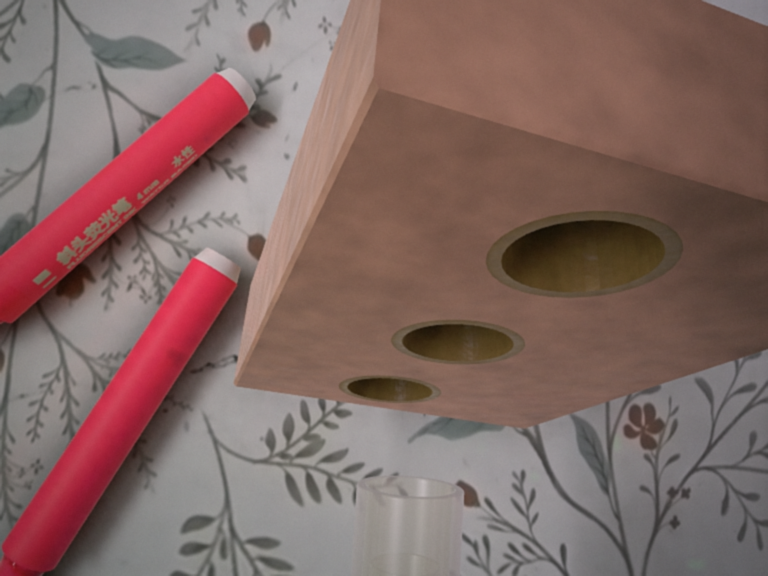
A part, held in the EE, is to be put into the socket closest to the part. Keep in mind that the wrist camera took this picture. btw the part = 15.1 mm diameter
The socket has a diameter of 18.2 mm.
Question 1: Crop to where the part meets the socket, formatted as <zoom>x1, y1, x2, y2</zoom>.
<zoom>230, 136, 670, 576</zoom>
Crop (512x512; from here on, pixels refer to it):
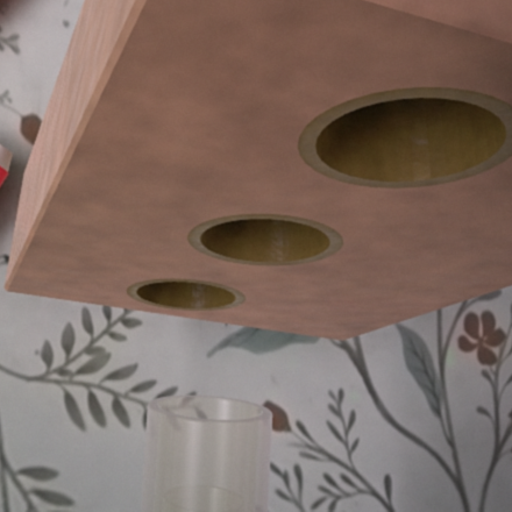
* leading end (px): [209, 407]
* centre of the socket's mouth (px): [264, 242]
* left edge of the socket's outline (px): [200, 239]
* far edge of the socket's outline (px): [262, 262]
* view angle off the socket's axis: 71°
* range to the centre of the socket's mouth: 10.2 cm
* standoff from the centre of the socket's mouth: 2.36 cm
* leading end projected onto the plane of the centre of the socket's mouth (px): [218, 225]
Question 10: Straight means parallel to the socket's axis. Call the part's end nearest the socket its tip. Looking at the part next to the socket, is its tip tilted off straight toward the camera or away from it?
Its tip is tilted off toward the camera.
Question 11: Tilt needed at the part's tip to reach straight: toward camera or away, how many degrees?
Away, 18°
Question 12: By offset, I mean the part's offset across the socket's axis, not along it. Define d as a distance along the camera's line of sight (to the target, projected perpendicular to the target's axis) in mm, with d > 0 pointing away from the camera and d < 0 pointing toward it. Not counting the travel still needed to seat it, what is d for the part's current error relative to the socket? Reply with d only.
-5.9
